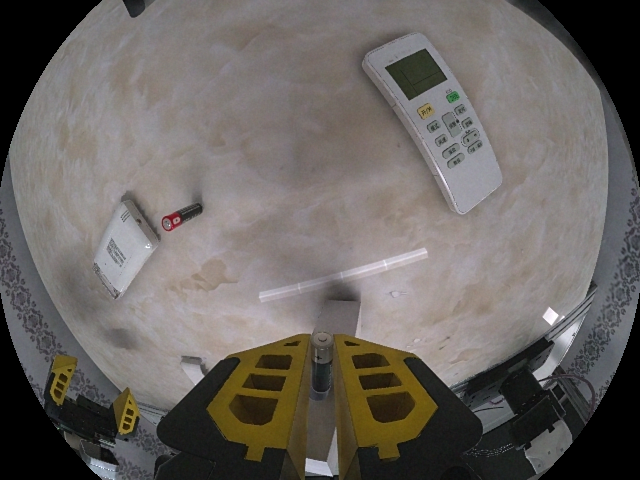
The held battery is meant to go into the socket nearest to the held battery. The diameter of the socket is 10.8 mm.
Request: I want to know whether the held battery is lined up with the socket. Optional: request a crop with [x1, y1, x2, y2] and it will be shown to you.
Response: [260, 320, 360, 420]
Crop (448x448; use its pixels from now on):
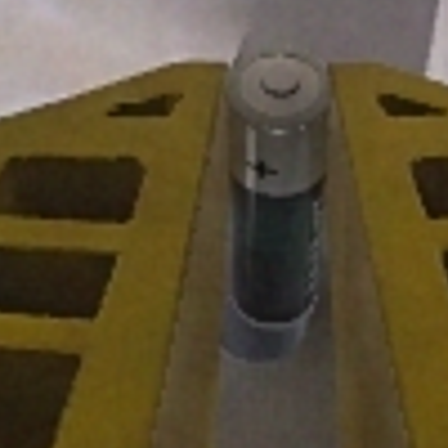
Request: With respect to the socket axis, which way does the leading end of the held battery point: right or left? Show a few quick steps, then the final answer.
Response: Leading end at (274, 297)
30 mm back along its center line: (277, 163)
If it were straight, that would be at (245, 144)
The difference has a component of 27.4 px right
At about 10.17 px/mm, that's 27.4 / 10.17 = 2.7 mm
Its back end leans asin(2.7 / 30) = 5° that way, so its leading end points left
Answer: Left
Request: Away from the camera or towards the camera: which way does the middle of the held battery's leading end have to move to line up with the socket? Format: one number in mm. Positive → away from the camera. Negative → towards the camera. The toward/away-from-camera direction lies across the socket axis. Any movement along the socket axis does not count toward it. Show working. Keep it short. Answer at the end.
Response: Leading end at (274, 297), socket at (259, 325)
Gap along the axis ≈ 2.9 mm
Pushed straight in, it lands at (276, 309)
Its miss has a component of 12.9 px away from the camera
Scale that way ≈ 6.63 px/mm
Offset = 12.9 / 6.63 = 1.9 mm
Answer: -1.9
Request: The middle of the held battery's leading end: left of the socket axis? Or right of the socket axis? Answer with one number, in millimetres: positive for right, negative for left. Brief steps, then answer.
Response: Leading end at (274, 297), socket at (259, 325)
Gap along the axis ≈ 2.9 mm
Pushed straight in, it lands at (276, 309)
Its miss has a component of 19.7 px right
Scale that way ≈ 8.32 px/mm
Offset = 19.7 / 8.32 = 2.4 mm
Answer: 2.4
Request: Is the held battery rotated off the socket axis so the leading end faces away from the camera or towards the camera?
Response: Away
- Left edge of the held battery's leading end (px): (232, 303)
